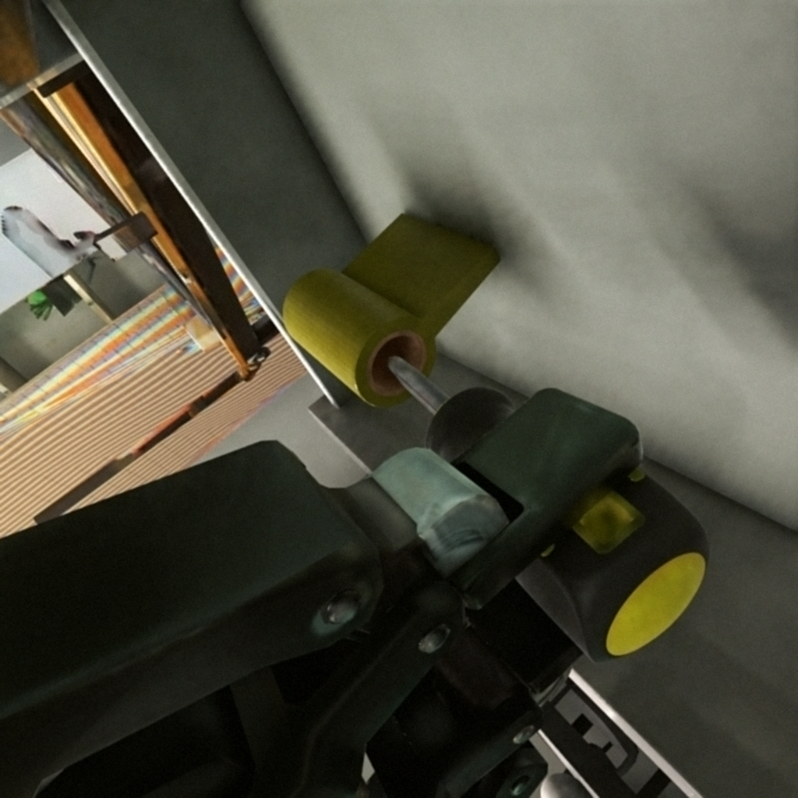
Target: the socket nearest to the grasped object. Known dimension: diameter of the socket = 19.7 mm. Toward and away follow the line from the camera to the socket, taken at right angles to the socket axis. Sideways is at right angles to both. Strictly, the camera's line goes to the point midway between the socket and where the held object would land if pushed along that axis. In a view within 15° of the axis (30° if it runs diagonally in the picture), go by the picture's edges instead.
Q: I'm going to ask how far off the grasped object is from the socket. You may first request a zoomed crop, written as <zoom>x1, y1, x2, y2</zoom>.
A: <zoom>220, 200, 510, 490</zoom>
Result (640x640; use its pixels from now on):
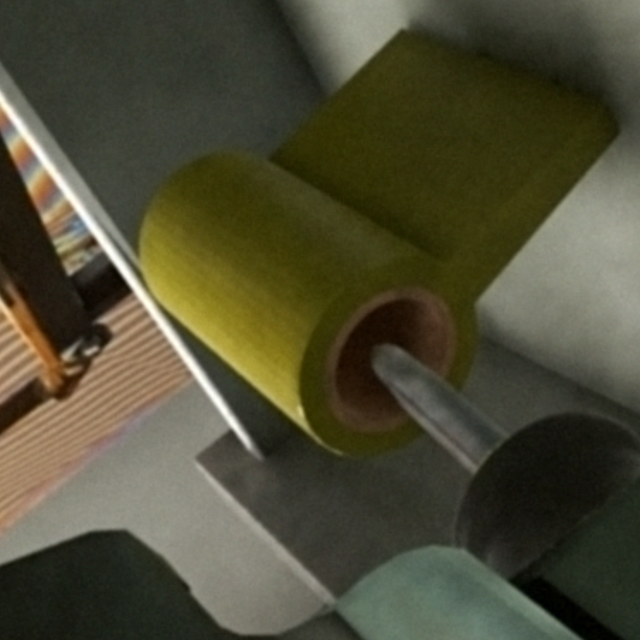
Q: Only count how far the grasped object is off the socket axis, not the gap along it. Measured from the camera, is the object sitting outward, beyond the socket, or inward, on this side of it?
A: Inward
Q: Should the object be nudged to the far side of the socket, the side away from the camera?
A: Yes
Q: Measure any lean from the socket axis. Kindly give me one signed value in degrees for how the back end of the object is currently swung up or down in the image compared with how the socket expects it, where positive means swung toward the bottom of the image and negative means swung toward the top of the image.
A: +4°
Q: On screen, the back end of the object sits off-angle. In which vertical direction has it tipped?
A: Down
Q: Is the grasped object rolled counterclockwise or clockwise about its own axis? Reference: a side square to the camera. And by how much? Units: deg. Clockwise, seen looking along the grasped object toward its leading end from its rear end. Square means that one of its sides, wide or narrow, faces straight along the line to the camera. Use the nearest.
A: 4° clockwise
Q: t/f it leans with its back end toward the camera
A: true
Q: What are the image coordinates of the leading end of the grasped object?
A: (375,349)
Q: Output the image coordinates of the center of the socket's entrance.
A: (392,361)
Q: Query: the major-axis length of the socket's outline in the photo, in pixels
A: 134
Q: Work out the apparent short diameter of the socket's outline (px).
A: 97
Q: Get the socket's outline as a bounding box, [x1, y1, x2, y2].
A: [335, 298, 446, 421]
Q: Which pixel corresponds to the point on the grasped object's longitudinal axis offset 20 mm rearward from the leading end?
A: (446,416)
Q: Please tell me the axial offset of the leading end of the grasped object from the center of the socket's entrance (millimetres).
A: 8.4
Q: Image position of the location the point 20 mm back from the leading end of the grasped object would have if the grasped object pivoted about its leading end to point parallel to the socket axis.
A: (462,412)
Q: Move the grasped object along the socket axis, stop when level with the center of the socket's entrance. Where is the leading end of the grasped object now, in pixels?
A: (342,326)
